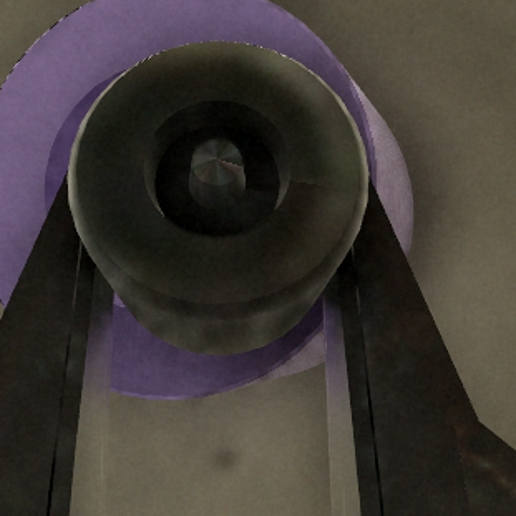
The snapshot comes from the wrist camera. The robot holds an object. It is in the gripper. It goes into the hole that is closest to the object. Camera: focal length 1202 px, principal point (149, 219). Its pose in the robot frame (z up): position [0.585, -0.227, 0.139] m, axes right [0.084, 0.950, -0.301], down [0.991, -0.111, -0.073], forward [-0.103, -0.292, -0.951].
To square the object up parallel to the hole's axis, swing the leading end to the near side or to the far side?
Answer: near side
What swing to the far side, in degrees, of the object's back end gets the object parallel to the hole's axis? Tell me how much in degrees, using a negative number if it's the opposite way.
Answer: 9
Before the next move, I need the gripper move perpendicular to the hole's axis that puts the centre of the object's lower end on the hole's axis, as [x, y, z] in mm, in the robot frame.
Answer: [-7.2, -6.9, 0.0]
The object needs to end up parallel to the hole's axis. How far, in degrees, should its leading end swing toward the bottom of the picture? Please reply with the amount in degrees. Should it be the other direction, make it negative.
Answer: -18
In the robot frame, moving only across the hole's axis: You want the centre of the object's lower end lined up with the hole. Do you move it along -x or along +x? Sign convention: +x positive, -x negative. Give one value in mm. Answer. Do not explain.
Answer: -7.2
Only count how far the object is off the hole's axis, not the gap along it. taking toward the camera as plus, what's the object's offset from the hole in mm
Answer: +9.0 mm
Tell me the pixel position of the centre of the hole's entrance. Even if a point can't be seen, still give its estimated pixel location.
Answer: (162, 186)
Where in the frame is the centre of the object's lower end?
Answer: (218, 252)
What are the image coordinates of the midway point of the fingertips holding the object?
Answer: (216, 147)
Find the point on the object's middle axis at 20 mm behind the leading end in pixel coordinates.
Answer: (216, 160)
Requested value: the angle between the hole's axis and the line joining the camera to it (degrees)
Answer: 18 degrees
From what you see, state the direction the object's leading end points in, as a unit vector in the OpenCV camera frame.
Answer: [0.06, 0.33, 0.94]
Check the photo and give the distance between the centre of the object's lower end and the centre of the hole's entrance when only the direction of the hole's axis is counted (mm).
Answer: 9.0 mm
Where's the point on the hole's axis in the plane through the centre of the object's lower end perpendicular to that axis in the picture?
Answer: (131, 176)
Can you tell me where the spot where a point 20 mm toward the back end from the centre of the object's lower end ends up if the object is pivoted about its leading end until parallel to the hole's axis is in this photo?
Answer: (143, 238)
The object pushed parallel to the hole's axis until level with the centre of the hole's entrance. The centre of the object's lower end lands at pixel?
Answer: (243, 257)
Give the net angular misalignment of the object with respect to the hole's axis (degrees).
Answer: 20 degrees
